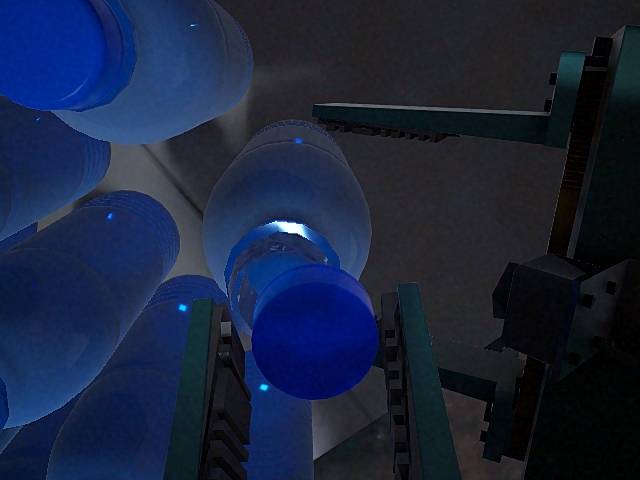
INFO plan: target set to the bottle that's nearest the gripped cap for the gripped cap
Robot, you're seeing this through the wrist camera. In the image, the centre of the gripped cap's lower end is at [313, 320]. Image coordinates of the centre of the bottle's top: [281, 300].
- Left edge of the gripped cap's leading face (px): [252, 319]
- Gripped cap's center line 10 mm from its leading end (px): [315, 338]
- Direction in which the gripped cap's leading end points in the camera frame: [-0.04, -0.28, 0.96]
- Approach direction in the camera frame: [-0.03, -0.27, 0.96]
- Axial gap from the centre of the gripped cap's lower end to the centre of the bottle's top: 1 mm
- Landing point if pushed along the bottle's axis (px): [313, 318]

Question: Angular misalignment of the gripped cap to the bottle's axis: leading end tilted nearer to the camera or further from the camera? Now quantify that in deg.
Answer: 0°

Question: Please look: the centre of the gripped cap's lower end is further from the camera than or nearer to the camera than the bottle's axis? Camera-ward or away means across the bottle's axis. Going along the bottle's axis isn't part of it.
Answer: Further
